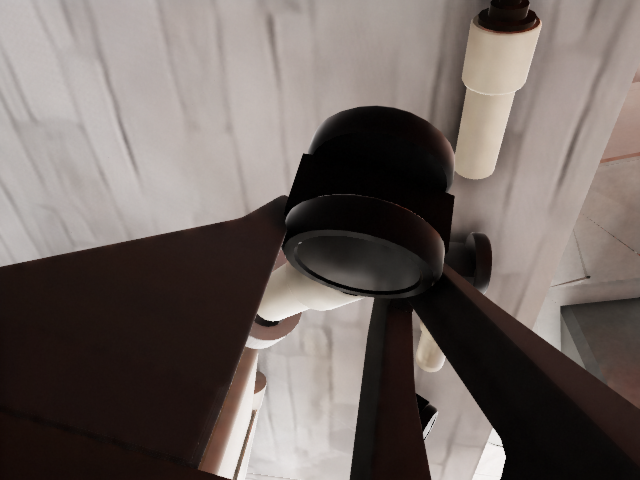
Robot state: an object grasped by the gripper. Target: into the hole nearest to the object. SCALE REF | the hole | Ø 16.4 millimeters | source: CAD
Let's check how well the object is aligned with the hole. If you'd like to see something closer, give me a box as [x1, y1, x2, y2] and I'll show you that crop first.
[230, 210, 380, 360]
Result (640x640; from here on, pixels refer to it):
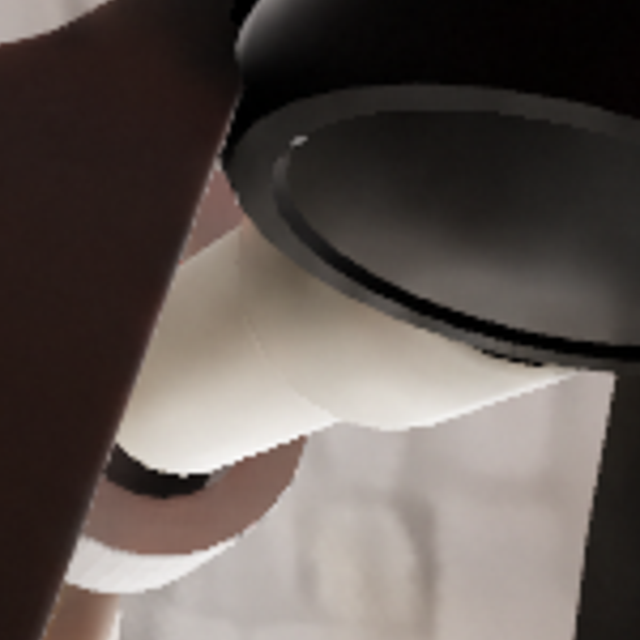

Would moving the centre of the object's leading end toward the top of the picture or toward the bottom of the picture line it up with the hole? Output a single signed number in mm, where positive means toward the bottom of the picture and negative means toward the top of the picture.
0

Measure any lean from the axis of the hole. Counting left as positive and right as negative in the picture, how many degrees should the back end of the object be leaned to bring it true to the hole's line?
12°
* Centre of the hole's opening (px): (164, 405)
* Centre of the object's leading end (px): (179, 380)
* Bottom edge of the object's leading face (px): (176, 475)
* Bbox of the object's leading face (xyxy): [89, 289, 266, 474]
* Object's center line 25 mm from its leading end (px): (301, 316)
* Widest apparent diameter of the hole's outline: 185 px
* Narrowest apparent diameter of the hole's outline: 181 px
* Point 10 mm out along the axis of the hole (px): (180, 383)
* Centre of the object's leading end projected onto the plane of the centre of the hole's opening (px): (160, 405)
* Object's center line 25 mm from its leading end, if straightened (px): (231, 310)
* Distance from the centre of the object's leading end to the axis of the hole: 0 mm
